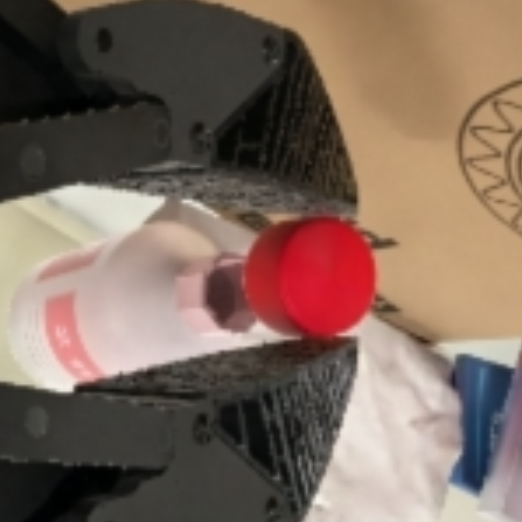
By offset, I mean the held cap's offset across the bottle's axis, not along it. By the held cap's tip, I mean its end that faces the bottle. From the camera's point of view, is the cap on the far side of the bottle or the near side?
The near side
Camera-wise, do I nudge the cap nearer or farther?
farther
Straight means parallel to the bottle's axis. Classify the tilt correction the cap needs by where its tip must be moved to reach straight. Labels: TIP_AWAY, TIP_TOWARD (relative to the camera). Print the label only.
TIP_TOWARD
